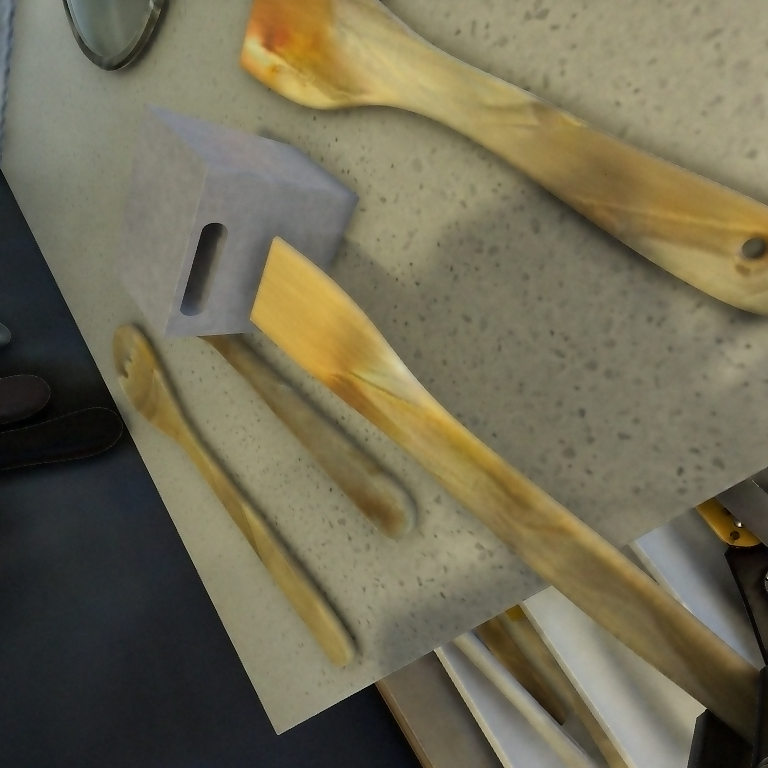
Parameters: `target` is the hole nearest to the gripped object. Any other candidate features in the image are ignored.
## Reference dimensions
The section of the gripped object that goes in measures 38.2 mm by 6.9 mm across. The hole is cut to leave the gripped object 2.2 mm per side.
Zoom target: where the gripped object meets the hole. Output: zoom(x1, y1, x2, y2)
zoom(110, 130, 550, 570)
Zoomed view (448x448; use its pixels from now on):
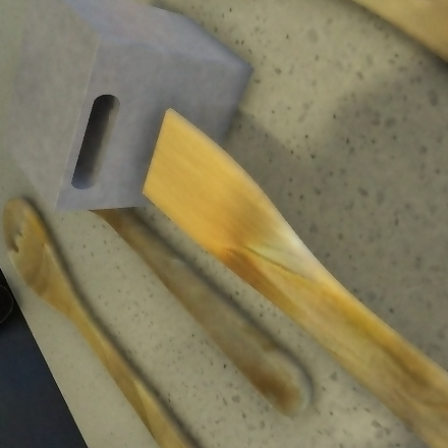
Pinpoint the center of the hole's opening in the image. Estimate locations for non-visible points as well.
(95, 144)
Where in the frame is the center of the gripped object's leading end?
(156, 152)
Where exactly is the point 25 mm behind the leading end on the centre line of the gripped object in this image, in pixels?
(195, 184)
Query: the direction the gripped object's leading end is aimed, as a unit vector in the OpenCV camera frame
[-0.69, -0.58, 0.43]
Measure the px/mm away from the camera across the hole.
2.0
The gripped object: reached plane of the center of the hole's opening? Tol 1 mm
No
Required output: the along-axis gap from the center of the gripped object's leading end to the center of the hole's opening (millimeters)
12
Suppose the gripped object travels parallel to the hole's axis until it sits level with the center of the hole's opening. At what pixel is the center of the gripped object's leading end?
(141, 136)
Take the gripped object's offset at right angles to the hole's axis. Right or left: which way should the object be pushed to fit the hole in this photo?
It should be pushed to the left.
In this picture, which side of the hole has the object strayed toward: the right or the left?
It has strayed toward the right.
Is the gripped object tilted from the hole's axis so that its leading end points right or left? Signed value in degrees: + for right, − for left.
-5
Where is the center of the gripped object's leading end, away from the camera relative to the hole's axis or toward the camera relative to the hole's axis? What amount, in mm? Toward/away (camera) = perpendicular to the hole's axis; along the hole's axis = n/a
12 mm away
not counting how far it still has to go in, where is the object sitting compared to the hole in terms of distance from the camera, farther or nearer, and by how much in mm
farther, 12 mm
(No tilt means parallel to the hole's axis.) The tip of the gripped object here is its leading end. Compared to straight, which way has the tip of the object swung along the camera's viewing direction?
Away from the camera
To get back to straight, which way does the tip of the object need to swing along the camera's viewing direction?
Toward the camera
